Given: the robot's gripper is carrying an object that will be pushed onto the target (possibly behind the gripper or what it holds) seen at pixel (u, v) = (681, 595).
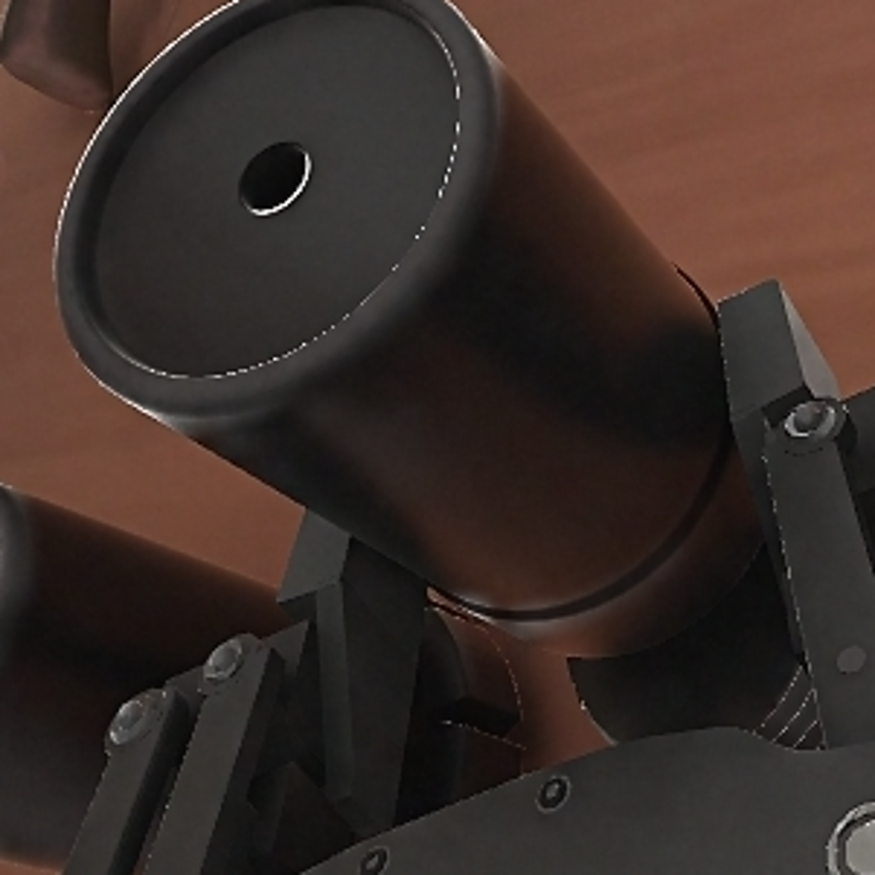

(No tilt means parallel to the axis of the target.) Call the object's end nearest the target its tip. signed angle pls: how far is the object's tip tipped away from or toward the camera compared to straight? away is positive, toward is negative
+12°

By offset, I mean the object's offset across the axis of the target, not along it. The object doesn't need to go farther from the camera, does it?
No, it doesn't.

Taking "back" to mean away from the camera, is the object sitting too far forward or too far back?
too far back

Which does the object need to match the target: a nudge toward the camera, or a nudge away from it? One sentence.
It needs a nudge toward the camera.

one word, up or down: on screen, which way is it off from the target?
up

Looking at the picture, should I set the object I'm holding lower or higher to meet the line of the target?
lower

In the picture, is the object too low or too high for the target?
It's too high in the picture.
